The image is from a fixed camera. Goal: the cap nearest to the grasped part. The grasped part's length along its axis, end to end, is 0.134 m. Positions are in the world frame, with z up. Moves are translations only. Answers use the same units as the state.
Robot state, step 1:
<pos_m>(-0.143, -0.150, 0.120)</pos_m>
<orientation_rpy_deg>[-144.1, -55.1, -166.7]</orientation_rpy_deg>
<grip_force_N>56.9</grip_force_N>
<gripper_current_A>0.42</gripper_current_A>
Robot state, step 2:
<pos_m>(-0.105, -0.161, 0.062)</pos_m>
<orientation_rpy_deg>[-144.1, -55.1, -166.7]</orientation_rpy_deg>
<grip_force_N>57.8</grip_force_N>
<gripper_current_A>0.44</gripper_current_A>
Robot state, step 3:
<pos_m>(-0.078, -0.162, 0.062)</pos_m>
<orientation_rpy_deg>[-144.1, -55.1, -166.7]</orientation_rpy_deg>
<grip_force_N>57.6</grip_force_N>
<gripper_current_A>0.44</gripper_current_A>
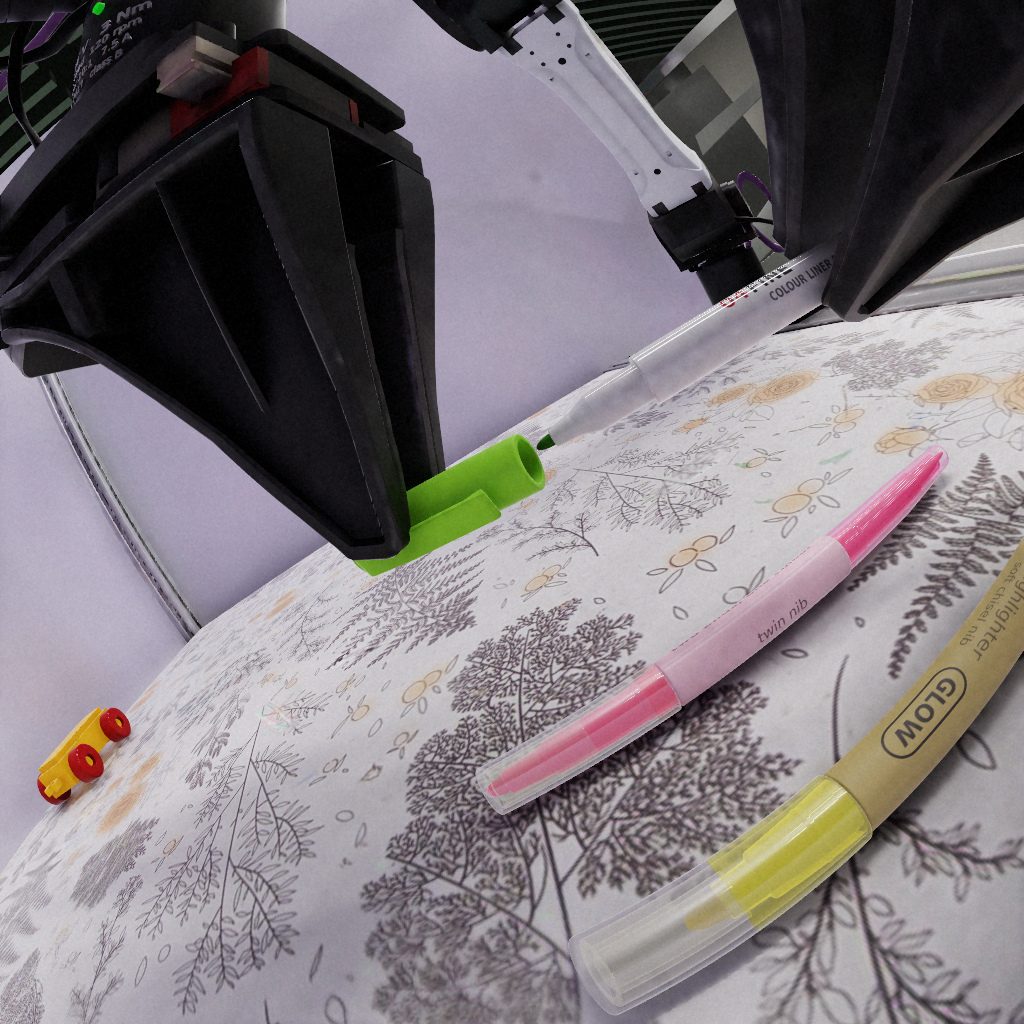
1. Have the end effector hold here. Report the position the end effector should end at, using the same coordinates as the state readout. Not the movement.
(-0.078, -0.162, 0.062)
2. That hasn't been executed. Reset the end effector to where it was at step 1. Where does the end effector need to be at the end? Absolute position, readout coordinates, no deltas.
(-0.143, -0.150, 0.120)
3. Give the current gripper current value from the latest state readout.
0.44 A
